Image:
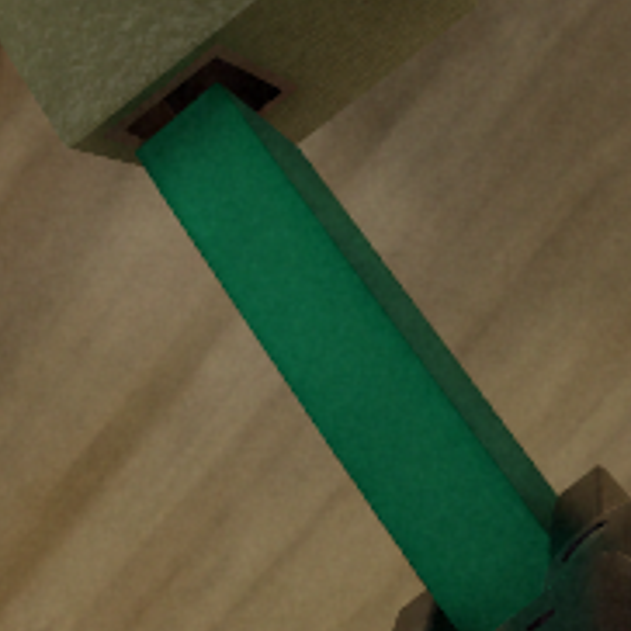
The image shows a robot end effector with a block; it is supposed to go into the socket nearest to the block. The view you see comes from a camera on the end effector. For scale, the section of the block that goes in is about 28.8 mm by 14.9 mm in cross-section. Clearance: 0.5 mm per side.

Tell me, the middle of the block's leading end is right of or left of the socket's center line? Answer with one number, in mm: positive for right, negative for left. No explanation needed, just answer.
-1.6
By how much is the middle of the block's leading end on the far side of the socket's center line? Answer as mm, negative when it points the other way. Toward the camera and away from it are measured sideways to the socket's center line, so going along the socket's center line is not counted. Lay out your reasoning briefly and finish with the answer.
Leading end at (220,149), socket at (208,109)
Gap along the axis ≈ 4.2 mm
Pushed straight in, it lands at (204,125)
Its miss has a component of 10.8 px away from the camera
Scale that way ≈ 2.21 px/mm
Offset = 10.8 / 2.21 = 4.9 mm
=> 4.9
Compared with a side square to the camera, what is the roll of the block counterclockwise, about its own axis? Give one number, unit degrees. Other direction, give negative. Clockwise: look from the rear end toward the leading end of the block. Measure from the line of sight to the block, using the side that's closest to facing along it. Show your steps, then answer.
Across its leading end, its midline runs from (180,182) to (260,115)
Square to the camera, that would run from (177,179) to (263,119)
So it's rolled about 10° counterclockwise
=> 10
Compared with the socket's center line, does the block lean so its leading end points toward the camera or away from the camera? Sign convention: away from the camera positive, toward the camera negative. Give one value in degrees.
14
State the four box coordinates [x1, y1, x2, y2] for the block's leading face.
[131, 79, 299, 210]
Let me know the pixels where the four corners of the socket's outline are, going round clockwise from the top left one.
(121,131), (215,56), (284,91), (201,155)
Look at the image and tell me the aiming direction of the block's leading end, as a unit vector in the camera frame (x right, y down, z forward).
[-0.53, -0.71, 0.46]
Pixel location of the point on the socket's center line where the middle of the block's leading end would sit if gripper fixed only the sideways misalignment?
(224,134)
